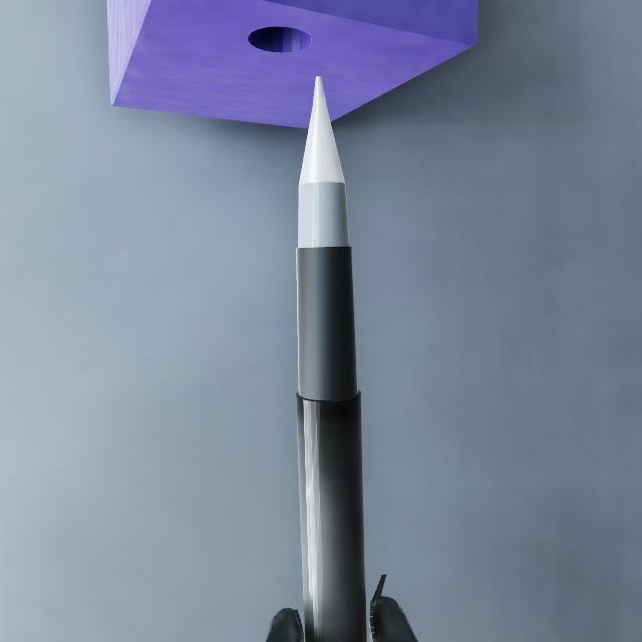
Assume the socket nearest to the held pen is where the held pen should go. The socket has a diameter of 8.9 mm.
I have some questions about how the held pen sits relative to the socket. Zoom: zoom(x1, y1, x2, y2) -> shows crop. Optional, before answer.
zoom(130, 0, 470, 340)
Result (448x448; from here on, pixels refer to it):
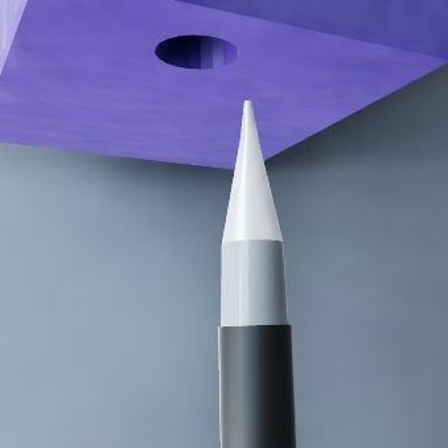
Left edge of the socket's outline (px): (154, 52)
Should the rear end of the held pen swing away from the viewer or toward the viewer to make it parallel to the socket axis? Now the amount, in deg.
Toward, 1.3°
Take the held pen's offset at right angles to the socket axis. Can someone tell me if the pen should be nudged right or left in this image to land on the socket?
It should be nudged left.
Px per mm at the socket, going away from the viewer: 3.8
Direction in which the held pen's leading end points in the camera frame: [-0.03, -0.99, -0.12]
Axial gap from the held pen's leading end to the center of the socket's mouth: 5 mm
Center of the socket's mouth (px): (197, 53)
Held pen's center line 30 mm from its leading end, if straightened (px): (248, 379)
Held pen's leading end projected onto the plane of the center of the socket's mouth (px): (248, 53)
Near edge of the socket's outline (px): (195, 34)
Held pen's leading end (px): (248, 101)
